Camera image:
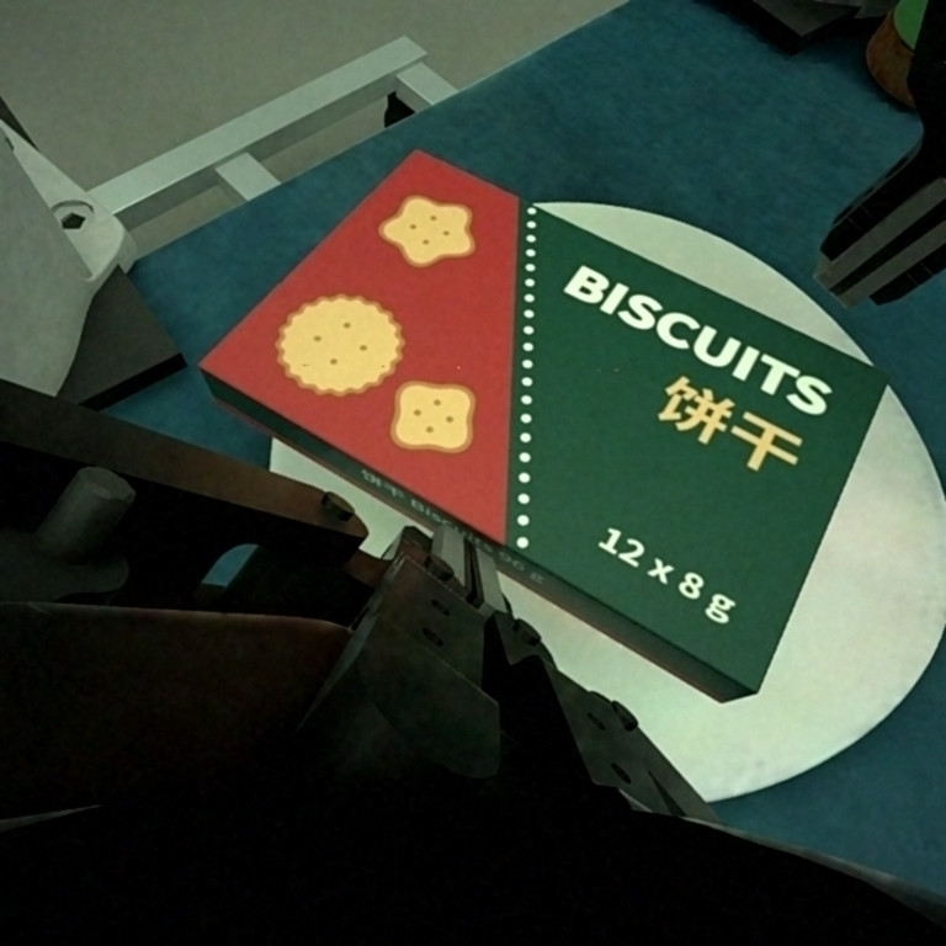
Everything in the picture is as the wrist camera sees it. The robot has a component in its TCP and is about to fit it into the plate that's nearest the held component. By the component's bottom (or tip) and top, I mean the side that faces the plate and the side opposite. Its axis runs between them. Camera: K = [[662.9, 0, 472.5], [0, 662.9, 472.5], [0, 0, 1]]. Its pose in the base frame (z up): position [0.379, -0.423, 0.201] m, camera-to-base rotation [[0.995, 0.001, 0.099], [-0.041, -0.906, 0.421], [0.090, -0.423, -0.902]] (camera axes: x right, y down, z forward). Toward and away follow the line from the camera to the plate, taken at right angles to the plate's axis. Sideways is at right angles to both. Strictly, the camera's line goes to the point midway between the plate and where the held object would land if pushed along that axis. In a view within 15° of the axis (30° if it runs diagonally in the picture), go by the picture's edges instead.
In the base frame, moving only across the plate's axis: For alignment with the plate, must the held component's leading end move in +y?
yes

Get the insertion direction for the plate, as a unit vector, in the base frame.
[0.00, 0.00, -1.00]

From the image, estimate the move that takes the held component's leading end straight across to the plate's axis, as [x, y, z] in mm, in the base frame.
[29.9, 4.6, 0.0]

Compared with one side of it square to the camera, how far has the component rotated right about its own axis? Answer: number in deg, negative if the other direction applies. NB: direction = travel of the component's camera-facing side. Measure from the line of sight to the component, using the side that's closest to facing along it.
-10

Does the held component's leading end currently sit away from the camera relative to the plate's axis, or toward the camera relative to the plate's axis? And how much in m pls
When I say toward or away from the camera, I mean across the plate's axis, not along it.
toward, 0.0189 m

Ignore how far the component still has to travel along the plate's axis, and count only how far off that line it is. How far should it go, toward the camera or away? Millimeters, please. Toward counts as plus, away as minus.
-18.9 mm

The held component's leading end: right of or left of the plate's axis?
left

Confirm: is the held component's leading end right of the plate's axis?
no

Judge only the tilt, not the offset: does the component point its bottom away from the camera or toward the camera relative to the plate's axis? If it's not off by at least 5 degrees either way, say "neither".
neither

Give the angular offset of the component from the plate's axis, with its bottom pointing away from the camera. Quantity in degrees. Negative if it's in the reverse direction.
-1
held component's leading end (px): (550, 406)
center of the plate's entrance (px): (619, 451)
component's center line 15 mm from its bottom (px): (562, 374)
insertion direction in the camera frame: [-0.09, 0.42, 0.90]
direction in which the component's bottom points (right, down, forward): [-0.09, 0.43, 0.90]
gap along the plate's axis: 0.0354 m
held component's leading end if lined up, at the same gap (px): (656, 393)
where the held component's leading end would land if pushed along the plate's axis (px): (527, 464)
